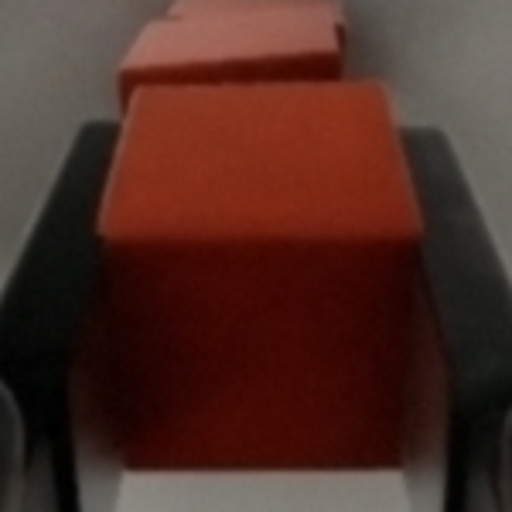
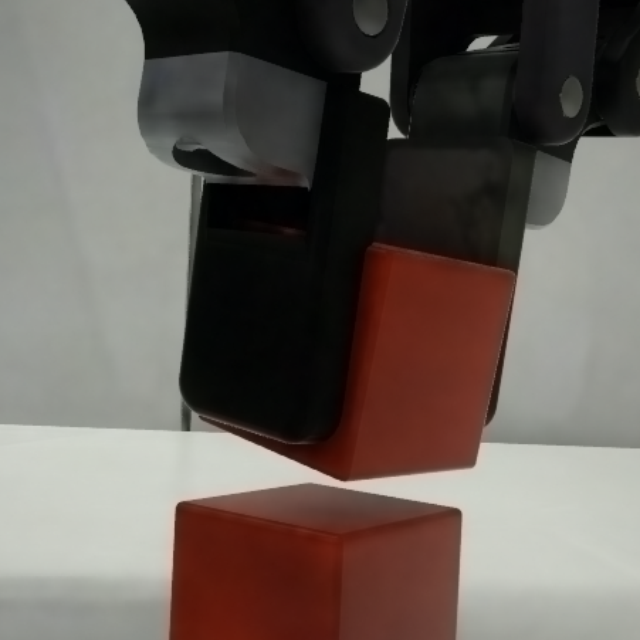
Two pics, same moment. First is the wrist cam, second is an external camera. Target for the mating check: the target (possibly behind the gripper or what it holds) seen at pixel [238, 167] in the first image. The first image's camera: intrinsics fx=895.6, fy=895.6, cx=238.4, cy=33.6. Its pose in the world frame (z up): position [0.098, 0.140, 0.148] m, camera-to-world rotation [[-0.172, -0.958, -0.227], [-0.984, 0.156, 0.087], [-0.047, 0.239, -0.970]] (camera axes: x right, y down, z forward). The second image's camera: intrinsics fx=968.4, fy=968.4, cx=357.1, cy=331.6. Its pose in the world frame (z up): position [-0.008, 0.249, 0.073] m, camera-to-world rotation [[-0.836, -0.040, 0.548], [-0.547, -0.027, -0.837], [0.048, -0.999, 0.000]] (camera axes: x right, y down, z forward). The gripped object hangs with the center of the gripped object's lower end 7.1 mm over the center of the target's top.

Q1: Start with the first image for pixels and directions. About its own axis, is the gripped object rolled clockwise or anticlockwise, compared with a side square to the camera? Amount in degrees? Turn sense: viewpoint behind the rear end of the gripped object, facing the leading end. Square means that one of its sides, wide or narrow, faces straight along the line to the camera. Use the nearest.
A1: Anticlockwise, 2°
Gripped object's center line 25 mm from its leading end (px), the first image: (261, 359)
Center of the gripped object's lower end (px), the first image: (262, 187)
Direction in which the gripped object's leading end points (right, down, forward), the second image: [-0.19, 0.98, 0.11]
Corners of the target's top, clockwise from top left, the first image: (113, 69), (341, 49), (358, 260), (142, 275)
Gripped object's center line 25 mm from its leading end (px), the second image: (376, 248)
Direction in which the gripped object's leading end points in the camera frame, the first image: [0.03, -0.41, 0.91]

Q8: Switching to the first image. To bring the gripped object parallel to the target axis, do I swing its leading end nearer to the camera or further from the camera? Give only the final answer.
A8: Further

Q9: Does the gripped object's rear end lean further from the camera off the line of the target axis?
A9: Yes

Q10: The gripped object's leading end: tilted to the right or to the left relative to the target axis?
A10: Left

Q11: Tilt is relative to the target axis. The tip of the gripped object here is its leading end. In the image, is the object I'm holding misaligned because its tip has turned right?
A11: No
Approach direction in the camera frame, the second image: [-0.05, 1.00, 0.00]

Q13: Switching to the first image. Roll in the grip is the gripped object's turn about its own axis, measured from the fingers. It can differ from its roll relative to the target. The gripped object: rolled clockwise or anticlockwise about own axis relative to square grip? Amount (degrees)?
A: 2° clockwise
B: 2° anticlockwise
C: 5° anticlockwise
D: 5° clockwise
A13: B
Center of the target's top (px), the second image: (322, 504)

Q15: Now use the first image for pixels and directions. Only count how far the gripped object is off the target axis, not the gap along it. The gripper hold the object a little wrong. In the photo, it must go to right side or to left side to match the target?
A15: Left side

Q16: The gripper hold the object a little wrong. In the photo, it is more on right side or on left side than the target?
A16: Right side
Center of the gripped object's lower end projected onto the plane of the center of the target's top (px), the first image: (263, 162)
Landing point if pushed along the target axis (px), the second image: (334, 501)
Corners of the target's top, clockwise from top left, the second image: (171, 500), (309, 480), (466, 507), (339, 536)
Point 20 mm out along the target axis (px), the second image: (329, 341)

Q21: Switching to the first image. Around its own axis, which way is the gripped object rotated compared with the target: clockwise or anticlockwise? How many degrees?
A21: Clockwise, 4°

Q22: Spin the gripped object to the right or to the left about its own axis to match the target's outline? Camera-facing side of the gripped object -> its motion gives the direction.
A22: Left
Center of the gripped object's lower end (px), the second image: (337, 445)

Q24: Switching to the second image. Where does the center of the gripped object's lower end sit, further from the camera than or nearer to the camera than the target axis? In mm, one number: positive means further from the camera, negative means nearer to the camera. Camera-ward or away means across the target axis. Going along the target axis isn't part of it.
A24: 2.5

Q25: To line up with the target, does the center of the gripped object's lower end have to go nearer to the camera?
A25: Yes
